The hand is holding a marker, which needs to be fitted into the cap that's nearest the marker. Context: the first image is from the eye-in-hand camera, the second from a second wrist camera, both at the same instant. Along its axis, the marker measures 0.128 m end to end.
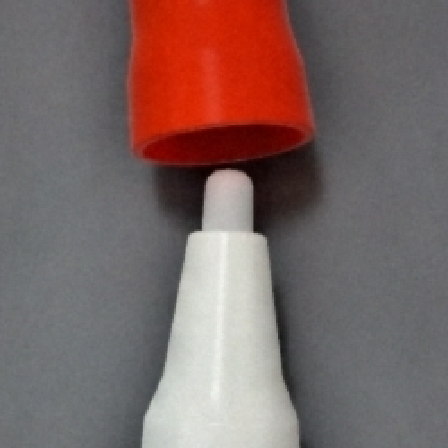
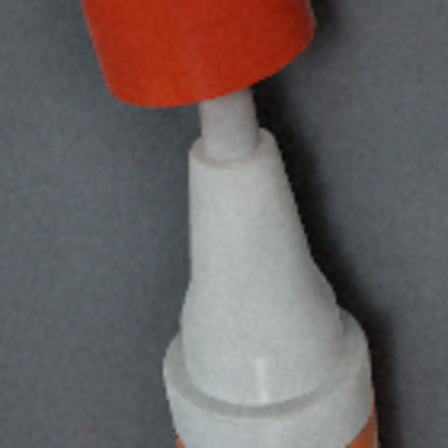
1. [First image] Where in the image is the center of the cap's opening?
(223, 145)
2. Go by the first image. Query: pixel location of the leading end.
(229, 171)
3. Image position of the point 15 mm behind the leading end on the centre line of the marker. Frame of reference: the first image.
(223, 363)
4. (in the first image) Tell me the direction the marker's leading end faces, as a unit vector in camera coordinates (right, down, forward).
[0.03, -1.00, 0.05]
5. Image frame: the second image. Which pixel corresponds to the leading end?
(222, 80)
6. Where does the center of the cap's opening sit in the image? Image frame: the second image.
(210, 51)
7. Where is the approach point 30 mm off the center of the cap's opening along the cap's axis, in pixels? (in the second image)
(318, 386)
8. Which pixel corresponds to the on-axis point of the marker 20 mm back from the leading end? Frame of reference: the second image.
(259, 317)
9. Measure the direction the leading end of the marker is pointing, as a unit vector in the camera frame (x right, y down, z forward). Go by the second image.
[-0.12, -0.83, -0.55]
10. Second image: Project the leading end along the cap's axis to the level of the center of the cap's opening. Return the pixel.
(213, 51)
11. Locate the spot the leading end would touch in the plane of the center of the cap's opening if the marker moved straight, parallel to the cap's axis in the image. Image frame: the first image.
(226, 144)
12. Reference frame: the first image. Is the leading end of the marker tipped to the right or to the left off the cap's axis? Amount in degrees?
8° right
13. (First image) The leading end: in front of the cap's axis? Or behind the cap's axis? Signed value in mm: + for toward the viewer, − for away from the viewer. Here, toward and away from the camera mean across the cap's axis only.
0.2
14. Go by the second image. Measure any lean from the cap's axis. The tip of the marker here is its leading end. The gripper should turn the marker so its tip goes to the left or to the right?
So the tip goes to the left.
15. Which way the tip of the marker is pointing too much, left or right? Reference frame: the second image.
It points too much to the right.
